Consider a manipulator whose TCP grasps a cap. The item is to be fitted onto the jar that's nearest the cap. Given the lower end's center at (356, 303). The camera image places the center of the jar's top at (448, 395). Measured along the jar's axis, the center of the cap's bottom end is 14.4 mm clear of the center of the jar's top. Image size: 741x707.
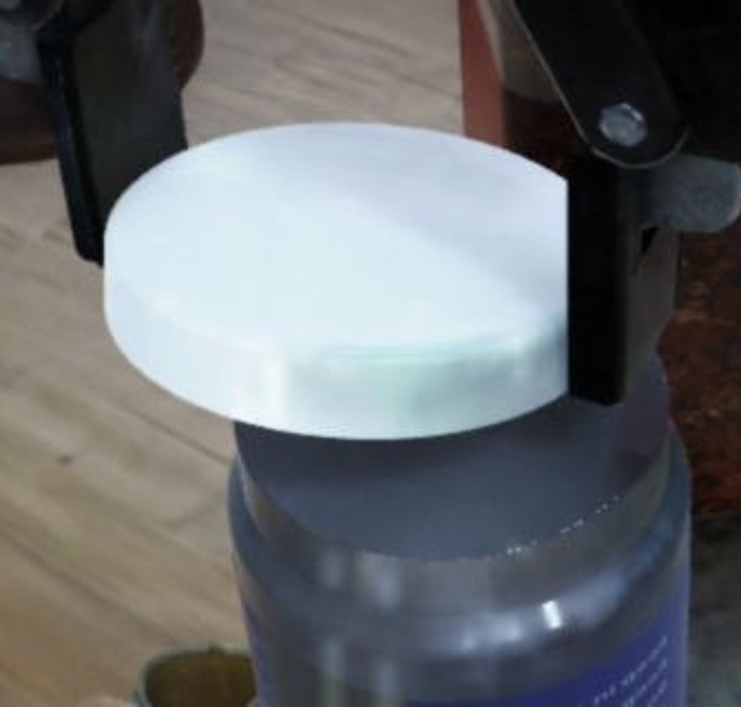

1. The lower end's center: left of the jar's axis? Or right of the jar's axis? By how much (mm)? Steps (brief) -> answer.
Lower end at (356, 303), jar at (448, 395)
Gap along the axis ≈ 14.4 mm
Pushed straight on, it lands at (363, 384)
Its miss has a component of 83.7 px left
Scale that way ≈ 7.48 px/mm
Offset = 83.7 / 7.48 = 11.2 mm
Answer: 11.2 mm left

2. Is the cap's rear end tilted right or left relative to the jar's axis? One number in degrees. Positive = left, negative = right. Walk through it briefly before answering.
Lower end at (356, 303)
10 mm back along its center line: (359, 235)
If it were straight, that would be at (350, 244)
The difference has a component of 8.9 px right
At about 7.87 px/mm, that's 8.9 / 7.87 = 1.1 mm
Its rear end leans asin(1.1 / 10) = 6° that way, so its lower end points left
Answer: -6

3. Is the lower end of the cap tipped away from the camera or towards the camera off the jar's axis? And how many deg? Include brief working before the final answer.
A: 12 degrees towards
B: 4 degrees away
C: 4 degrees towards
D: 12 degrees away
If it were straight, the cap would be seen about 49° from end-on
It's seen about 61° from end-on
Its rear end leans 61 - 49 = 12° away from the camera, so its lower end points towards the camera
Answer: A

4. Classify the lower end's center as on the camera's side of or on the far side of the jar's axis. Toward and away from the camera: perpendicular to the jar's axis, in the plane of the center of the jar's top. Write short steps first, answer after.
Lower end at (356, 303), jar at (448, 395)
Gap along the axis ≈ 14.4 mm
Pushed straight on, it lands at (363, 384)
Its miss has a component of 17.4 px away from the camera
Scale that way ≈ 5.1 px/mm
Offset = 17.4 / 5.1 = 3.4 mm
Answer: Far side
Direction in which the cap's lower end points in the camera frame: [0.00, 0.86, 0.51]
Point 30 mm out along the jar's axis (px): (438, 219)
